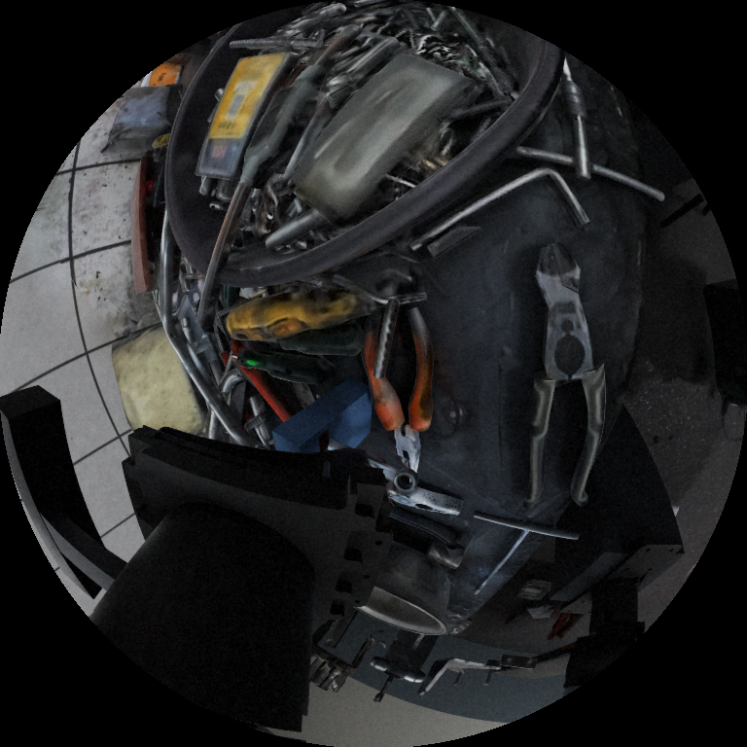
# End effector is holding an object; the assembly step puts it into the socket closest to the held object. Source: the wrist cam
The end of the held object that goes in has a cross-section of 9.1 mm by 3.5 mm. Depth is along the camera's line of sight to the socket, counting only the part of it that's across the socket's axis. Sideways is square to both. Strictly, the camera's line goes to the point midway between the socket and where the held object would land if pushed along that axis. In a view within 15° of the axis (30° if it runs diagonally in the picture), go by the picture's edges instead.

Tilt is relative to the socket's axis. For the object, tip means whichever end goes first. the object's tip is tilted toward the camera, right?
yes

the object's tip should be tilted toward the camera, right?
no

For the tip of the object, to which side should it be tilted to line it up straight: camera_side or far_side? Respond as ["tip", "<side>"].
["tip", "far_side"]

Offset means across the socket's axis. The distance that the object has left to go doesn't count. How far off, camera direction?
4.6 mm too far from the camera.

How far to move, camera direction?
4.6 mm toward the camera.

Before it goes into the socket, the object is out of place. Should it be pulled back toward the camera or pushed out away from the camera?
Pulled back
